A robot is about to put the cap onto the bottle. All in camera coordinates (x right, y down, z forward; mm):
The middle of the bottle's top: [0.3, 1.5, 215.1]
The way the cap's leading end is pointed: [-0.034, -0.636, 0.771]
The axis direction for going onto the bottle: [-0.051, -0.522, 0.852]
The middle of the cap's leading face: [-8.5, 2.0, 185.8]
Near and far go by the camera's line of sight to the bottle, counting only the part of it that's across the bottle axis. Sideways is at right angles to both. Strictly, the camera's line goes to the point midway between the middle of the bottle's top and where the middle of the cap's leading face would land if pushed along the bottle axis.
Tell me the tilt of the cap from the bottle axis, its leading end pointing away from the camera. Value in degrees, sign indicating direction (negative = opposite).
-8

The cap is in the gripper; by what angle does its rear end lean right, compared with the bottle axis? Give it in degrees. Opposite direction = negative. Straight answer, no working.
-1

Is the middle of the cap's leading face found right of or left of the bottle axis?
Left

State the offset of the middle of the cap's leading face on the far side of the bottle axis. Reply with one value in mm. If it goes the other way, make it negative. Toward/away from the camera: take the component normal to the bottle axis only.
-15.3
